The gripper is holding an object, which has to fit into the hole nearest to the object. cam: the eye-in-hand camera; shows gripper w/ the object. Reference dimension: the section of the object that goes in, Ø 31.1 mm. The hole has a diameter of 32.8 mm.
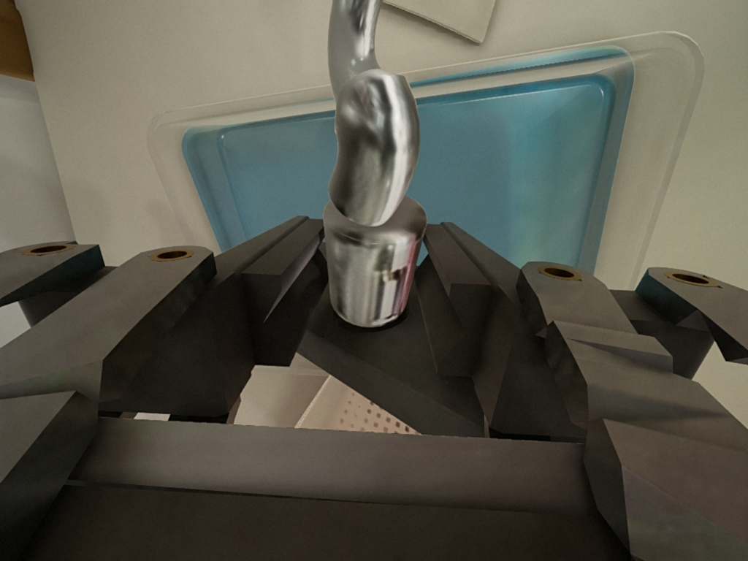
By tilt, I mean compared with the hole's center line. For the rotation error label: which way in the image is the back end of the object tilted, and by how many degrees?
Right, 6°
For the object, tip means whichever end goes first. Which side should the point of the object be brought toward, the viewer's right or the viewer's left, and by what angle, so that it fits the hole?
The viewer's right, 6°
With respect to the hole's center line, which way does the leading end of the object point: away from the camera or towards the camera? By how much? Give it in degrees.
20 degrees away
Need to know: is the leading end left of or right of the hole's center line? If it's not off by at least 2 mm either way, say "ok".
ok
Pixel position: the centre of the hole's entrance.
(370, 308)
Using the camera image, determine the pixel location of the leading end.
(368, 296)
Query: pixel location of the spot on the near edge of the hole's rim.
(372, 332)
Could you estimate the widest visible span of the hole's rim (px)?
79
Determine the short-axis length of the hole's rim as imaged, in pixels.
42
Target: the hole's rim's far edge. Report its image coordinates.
(368, 289)
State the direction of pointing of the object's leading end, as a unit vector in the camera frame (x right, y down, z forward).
[-0.07, 0.69, 0.72]
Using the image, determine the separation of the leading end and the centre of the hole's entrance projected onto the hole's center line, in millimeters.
5.8
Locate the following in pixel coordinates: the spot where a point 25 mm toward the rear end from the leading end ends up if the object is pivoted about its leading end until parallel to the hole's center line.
(363, 238)
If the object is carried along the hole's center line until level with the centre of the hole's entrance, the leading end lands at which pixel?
(369, 308)
